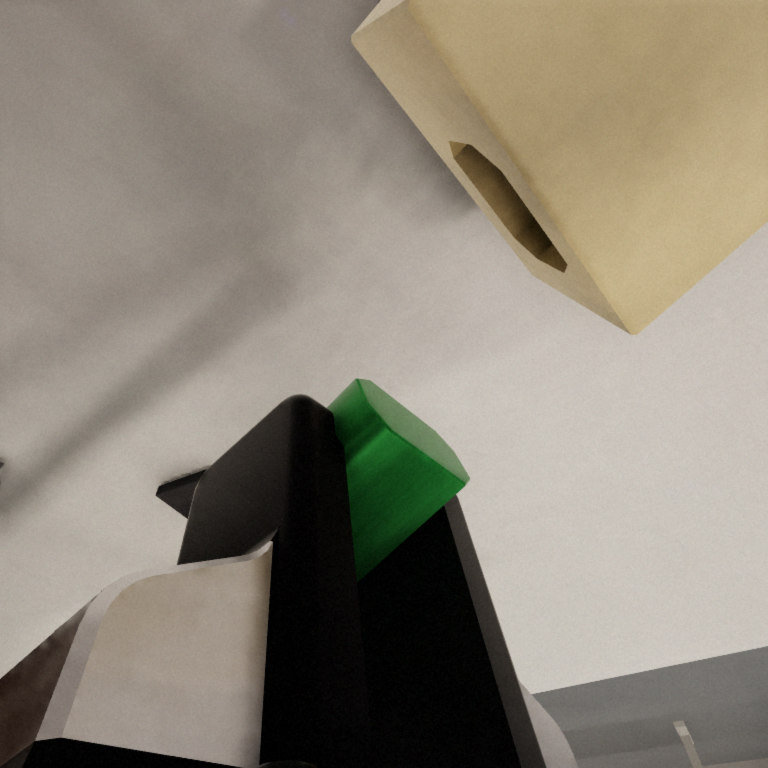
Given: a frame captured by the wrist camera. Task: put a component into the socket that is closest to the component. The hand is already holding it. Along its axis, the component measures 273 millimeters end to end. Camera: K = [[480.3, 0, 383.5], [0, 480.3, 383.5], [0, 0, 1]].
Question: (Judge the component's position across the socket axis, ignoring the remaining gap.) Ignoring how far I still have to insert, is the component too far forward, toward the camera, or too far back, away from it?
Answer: It's too far forward.
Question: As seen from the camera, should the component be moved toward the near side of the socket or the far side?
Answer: far
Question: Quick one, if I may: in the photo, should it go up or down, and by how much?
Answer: Up, 12.9 mm
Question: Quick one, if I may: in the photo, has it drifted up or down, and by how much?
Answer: Down, 12.9 mm
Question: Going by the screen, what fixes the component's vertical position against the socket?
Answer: Bring it higher
